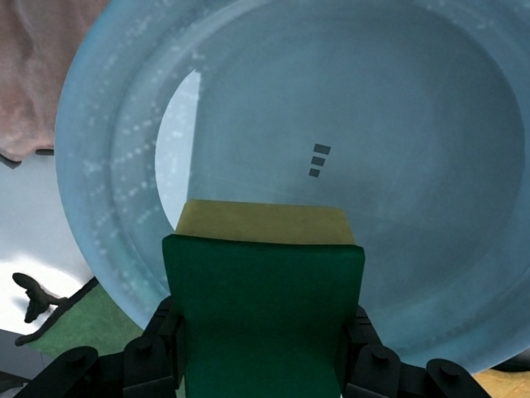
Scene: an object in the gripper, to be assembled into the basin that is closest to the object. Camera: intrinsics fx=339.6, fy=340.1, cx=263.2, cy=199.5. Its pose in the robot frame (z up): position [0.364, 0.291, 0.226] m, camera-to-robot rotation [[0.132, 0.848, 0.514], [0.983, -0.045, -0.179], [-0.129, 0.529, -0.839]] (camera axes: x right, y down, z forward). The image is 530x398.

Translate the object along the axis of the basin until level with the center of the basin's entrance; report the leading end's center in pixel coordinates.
(271, 242)
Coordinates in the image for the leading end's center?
(263, 292)
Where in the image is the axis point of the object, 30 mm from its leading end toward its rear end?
(260, 348)
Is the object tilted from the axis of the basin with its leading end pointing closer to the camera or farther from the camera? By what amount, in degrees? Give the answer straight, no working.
Farther, 4.7 degrees
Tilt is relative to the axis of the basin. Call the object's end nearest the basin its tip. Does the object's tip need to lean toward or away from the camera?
It needs to lean toward the camera.
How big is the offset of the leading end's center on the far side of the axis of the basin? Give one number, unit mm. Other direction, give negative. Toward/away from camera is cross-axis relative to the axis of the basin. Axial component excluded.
15.4
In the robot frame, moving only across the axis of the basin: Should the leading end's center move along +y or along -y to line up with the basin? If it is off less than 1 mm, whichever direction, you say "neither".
+y
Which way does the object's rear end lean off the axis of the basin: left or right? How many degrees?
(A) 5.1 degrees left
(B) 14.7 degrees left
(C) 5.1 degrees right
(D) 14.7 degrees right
C
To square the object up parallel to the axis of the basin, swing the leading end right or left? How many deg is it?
Right, 5.1 degrees
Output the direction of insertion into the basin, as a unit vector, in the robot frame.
[0.00, 0.00, -1.00]
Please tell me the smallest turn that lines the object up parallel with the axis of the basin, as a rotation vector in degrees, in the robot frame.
[6, 4, 0]
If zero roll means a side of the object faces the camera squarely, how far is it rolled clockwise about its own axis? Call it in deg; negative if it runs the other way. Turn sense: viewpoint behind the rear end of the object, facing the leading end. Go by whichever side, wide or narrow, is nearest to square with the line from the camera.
-1.5
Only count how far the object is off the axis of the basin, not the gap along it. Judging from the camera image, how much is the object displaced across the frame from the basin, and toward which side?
23.9 mm toward the left
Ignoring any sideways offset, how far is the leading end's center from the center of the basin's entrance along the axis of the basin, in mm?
36.6 mm
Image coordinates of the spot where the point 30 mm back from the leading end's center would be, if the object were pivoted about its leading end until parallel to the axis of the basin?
(253, 351)
